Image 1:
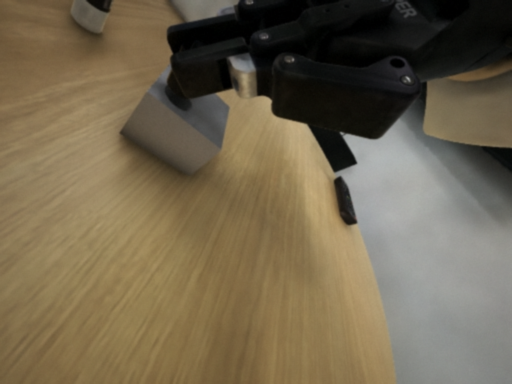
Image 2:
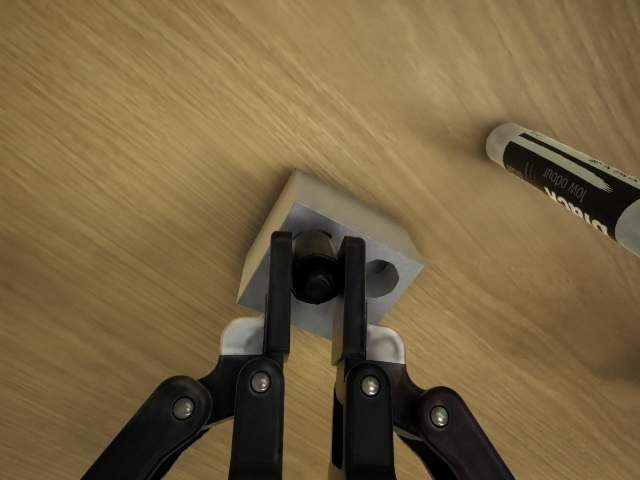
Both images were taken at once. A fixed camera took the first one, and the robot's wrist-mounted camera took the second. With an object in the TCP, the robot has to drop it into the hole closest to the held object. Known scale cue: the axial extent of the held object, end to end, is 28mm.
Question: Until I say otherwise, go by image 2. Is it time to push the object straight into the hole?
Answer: Not yet. Swing the object's back end 6 degrees to the far side, pivoting on its leading end. Move the object 0.5 mm right and 4.0 mm to the far side. Then push it straight in.
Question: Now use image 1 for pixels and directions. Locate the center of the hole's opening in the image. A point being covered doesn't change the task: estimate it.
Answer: (179, 98)
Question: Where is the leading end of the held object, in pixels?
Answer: (180, 88)
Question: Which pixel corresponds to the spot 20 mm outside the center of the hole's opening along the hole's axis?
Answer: (197, 75)
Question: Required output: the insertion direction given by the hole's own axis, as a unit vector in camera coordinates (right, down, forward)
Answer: [-0.75, 0.41, 0.52]
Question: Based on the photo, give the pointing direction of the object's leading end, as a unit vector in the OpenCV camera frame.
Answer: [-0.68, 0.43, 0.60]
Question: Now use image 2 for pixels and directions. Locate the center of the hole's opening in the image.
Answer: (313, 250)
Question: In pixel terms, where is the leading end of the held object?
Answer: (312, 250)
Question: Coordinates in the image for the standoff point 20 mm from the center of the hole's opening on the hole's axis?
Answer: (315, 279)
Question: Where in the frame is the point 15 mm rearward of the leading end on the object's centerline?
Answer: (314, 269)
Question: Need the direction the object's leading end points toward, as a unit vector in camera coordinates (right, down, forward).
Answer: [-0.07, -0.39, 0.92]
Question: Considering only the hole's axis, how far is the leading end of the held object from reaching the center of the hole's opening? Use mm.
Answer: 7.3 mm
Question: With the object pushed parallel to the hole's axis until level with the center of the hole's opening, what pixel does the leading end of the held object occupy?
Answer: (311, 241)
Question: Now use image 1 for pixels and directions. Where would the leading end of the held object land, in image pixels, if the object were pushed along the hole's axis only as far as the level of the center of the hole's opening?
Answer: (173, 96)
